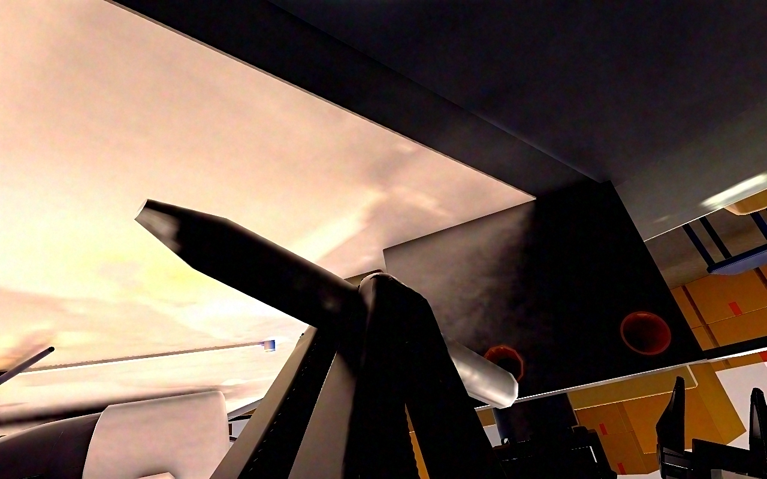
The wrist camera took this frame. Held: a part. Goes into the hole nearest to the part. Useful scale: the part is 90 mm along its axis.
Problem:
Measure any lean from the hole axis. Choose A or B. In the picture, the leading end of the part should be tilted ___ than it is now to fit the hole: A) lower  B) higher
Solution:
B
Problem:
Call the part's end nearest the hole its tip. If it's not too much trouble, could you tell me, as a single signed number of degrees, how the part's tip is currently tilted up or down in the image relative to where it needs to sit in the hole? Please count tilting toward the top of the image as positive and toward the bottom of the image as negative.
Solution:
-11°
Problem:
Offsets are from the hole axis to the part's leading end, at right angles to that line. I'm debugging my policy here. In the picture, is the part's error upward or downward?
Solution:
Downward
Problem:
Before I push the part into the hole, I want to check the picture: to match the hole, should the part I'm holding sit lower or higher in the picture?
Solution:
higher
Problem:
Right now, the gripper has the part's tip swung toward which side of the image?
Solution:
Right
